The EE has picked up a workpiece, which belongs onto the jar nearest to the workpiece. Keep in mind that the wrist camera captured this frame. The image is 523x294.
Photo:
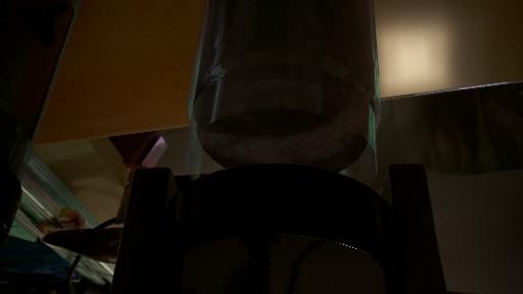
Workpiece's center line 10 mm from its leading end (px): (277, 274)
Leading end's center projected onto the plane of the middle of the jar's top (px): (282, 142)

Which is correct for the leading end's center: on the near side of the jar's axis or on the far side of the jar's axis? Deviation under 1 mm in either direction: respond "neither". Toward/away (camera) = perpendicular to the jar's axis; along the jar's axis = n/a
Far side

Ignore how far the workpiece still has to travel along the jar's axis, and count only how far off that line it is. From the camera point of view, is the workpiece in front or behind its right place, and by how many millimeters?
Behind, 2 mm
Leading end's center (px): (279, 226)

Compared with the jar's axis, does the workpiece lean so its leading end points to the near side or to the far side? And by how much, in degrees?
0 deg

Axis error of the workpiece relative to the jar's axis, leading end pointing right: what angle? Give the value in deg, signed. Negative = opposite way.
0
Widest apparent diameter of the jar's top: 173 px
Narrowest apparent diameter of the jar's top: 104 px

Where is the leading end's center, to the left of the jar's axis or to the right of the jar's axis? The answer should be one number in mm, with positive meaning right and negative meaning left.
0
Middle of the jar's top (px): (282, 137)
